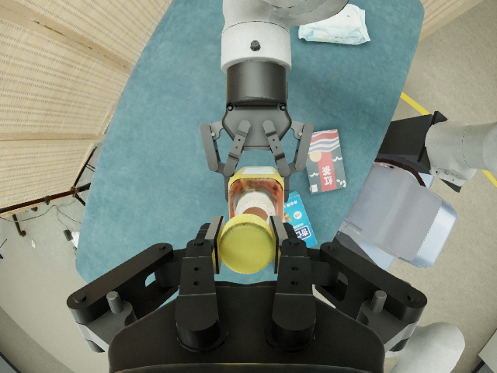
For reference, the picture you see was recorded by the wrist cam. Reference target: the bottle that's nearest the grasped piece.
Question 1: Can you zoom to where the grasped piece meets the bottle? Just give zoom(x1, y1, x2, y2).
zoom(190, 170, 300, 280)
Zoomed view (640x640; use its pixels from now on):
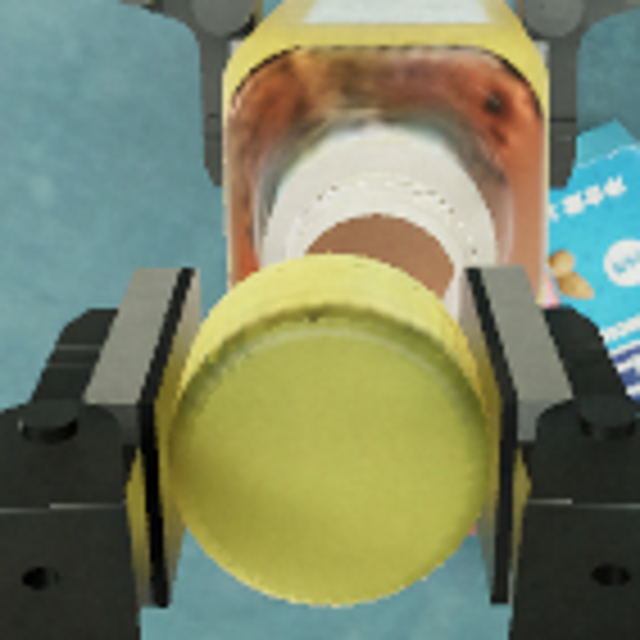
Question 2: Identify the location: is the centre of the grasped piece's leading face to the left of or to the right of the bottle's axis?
left
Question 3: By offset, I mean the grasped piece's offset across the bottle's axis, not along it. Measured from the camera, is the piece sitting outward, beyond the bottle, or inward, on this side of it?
Outward
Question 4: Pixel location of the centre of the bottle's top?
(376, 294)
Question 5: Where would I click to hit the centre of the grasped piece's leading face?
(330, 390)
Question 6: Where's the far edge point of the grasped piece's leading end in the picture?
(312, 520)
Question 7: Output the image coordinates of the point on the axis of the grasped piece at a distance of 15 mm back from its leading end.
(329, 444)
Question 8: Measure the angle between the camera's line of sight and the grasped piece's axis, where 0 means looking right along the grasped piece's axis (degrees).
20
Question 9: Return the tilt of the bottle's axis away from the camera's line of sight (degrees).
17
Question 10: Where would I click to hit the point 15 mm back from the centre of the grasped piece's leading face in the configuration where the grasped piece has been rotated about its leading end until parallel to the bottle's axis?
(320, 444)
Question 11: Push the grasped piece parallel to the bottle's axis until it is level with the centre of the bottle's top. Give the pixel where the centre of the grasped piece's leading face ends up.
(347, 297)
